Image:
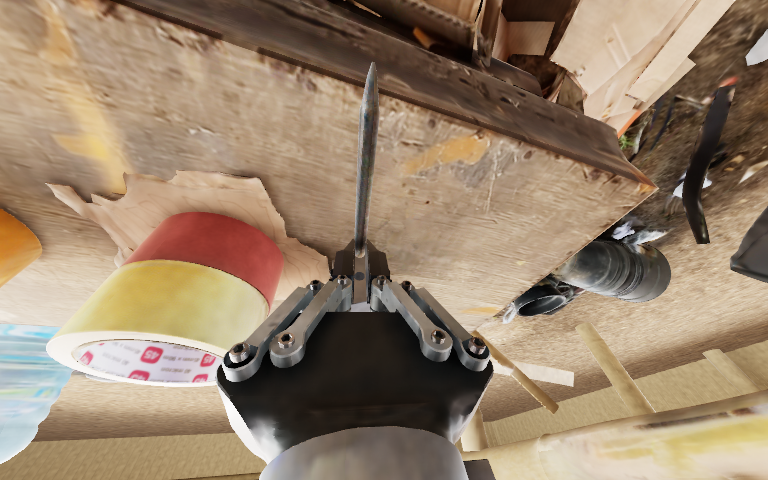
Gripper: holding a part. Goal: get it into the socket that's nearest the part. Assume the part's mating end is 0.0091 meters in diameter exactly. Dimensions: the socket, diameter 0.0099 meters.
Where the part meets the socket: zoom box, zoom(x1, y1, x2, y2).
zoom(310, 210, 410, 310)
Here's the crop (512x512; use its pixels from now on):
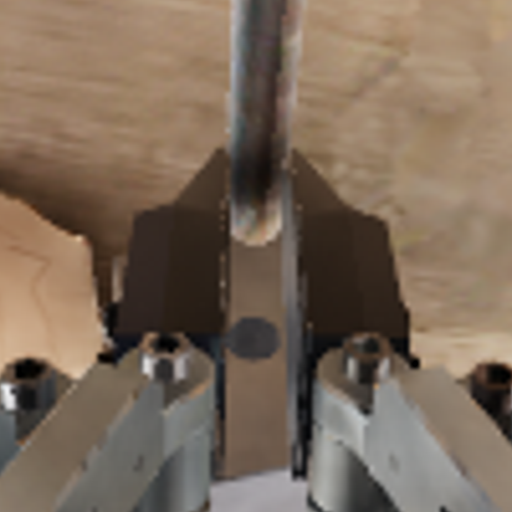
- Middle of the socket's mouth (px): (253, 338)
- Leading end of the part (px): (253, 225)
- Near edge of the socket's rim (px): (251, 361)
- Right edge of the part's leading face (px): (280, 227)
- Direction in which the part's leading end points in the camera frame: [-0.12, 0.61, 0.79]
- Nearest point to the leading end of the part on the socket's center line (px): (264, 218)
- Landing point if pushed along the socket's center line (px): (243, 345)
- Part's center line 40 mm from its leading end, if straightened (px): (268, 33)

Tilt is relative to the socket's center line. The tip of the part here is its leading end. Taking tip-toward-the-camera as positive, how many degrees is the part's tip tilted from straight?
-7.6 degrees

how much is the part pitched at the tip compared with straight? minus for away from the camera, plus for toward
-7.6°

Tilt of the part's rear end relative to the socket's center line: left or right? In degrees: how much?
Left, 0.1 deg

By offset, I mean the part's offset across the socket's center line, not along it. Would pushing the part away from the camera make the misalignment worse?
No
